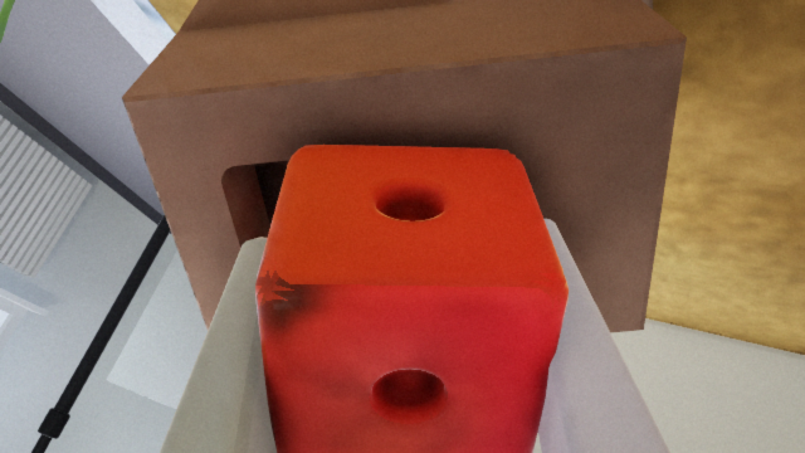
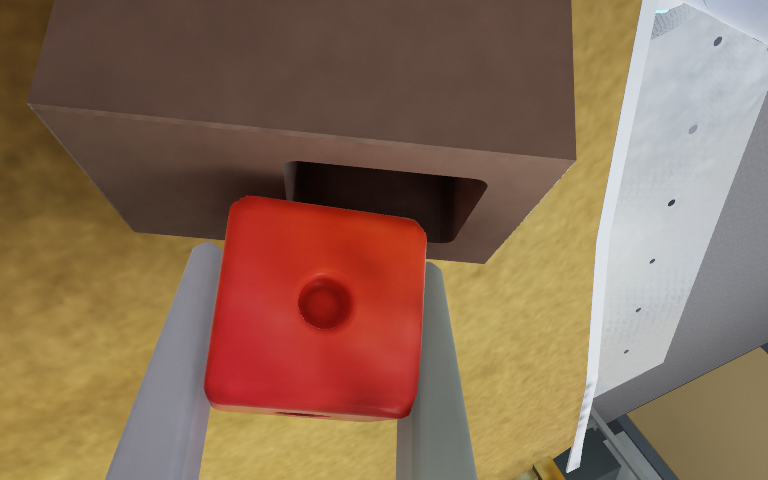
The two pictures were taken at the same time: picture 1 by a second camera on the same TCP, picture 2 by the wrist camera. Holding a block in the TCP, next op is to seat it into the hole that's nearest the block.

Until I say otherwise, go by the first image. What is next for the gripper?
Roll the block 7.9° counterclockwise, as seen from its back end. Move the block 9.7 mm left and 5.7 mm to the far side. Then push it straight in.
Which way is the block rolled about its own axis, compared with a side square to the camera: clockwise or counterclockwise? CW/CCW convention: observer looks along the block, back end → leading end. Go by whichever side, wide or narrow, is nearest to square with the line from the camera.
clockwise
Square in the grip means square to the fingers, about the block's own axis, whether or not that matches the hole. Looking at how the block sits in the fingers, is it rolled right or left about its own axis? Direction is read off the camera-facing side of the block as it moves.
right
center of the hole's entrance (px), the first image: (343, 246)
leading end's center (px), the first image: (402, 235)
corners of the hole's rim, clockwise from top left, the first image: (216, 167), (437, 145), (450, 313), (265, 330)
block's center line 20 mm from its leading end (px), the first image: (405, 319)
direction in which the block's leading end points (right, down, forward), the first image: [-0.02, -0.55, 0.84]
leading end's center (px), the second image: (320, 231)
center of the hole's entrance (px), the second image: (378, 207)
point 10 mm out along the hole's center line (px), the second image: (374, 258)
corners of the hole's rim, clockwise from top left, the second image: (281, 159), (491, 180), (451, 244), (290, 229)
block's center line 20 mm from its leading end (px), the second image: (310, 336)
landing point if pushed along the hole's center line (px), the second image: (323, 210)
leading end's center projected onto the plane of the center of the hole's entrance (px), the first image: (402, 220)
